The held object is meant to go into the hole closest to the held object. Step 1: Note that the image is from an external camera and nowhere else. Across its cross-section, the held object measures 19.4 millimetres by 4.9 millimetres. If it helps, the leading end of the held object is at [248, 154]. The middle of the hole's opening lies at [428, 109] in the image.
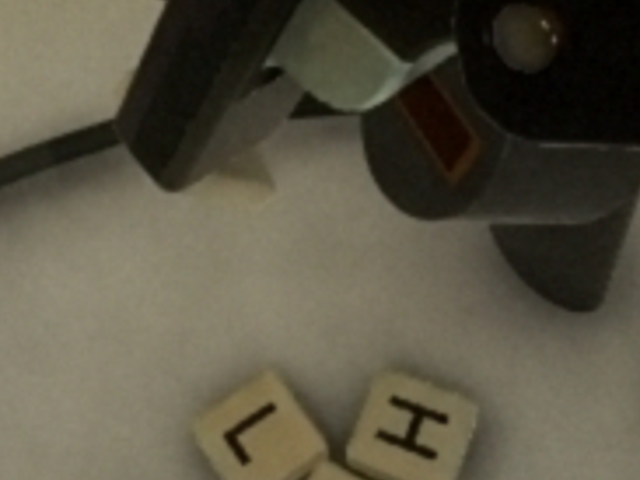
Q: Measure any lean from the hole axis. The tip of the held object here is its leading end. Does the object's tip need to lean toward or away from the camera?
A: It needs to lean toward the camera.

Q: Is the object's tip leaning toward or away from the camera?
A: It's leaning away from the camera.

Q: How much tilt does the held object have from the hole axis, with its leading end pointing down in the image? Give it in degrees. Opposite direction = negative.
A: +10.6

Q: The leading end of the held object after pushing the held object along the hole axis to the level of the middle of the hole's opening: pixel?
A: [425, 164]
